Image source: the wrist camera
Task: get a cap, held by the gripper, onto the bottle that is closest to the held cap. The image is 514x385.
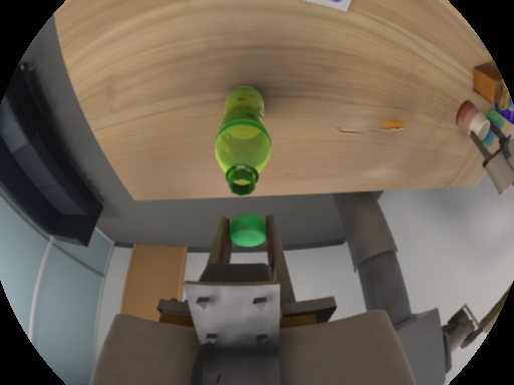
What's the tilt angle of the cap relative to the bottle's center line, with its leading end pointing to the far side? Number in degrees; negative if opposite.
+3

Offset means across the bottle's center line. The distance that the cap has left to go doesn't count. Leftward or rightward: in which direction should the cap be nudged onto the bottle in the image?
Leftward

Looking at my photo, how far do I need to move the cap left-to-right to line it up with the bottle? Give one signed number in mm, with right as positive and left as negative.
-5.6 mm

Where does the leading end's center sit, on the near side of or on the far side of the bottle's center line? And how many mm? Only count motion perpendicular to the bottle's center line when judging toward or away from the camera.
Far side, 10.5 mm

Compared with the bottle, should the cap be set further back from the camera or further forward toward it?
Further forward

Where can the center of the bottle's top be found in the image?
[241, 187]

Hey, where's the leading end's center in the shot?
[248, 223]

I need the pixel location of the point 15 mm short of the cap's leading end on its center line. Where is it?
[248, 238]

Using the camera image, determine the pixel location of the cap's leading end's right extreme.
[265, 223]

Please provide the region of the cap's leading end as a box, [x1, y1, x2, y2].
[231, 213, 265, 232]

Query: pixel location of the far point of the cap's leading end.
[247, 232]

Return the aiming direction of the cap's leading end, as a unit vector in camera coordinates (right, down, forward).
[-0.02, -0.73, 0.69]

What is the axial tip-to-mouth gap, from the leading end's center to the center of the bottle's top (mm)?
32.1 mm

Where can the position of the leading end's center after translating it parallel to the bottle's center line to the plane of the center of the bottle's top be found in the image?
[247, 194]
